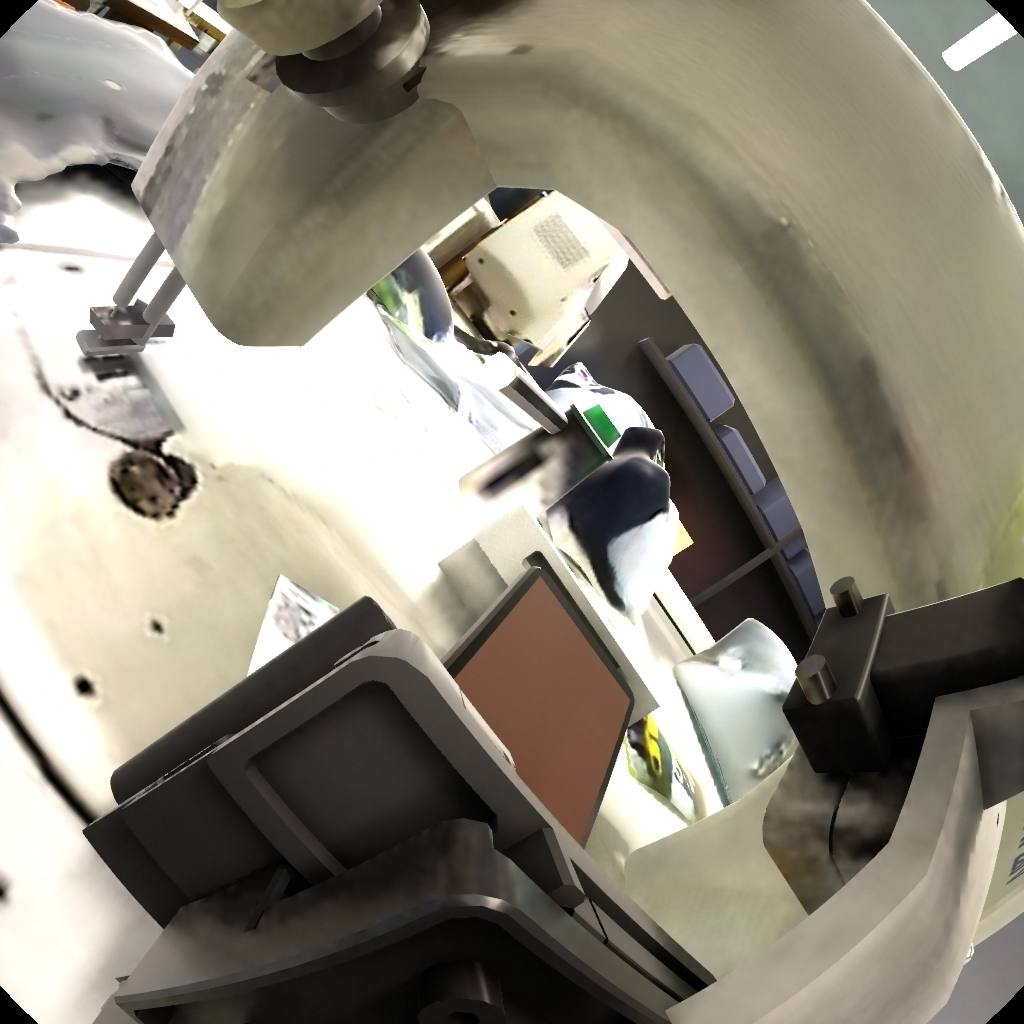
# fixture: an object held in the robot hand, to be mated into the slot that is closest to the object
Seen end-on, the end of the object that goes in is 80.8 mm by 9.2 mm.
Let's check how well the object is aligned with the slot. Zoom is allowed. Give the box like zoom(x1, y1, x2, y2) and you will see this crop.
zoom(400, 460, 720, 780)
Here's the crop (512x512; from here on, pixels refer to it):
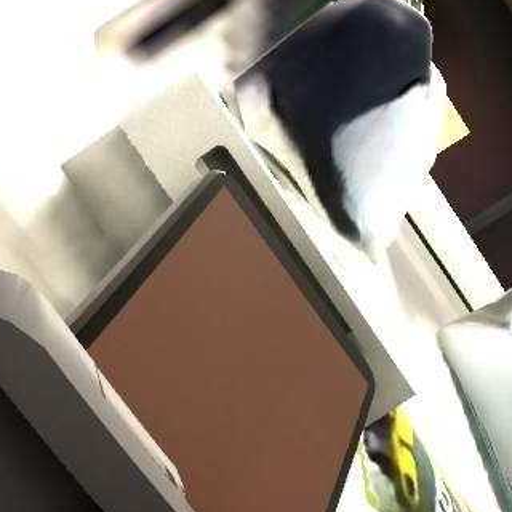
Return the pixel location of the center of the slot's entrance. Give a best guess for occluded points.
(285, 265)
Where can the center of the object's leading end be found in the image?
(294, 281)
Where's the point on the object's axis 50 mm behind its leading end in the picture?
(234, 394)
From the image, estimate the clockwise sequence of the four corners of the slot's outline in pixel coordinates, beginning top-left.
(191, 162), (222, 141), (372, 360), (343, 378)
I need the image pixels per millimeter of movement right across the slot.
3.4
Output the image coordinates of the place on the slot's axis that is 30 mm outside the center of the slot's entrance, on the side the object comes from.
(293, 294)
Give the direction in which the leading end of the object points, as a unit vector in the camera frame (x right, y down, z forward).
[0.39, -0.31, 0.87]
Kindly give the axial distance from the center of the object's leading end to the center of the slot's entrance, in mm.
13.8 mm
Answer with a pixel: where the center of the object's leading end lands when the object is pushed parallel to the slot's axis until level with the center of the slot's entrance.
(290, 268)
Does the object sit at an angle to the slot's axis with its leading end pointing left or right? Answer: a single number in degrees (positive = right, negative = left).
24
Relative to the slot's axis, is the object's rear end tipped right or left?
Left
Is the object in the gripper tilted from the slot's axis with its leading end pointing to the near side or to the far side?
Near side
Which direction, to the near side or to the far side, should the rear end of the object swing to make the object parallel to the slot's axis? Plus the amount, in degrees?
Near side, 11 degrees
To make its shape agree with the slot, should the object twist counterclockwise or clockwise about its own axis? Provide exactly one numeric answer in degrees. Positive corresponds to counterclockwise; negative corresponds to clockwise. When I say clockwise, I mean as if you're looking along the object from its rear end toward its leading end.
0
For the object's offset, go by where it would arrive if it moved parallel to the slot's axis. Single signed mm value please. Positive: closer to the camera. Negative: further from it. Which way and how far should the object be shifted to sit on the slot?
1.4
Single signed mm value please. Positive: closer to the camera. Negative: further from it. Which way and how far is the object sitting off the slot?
-1.4
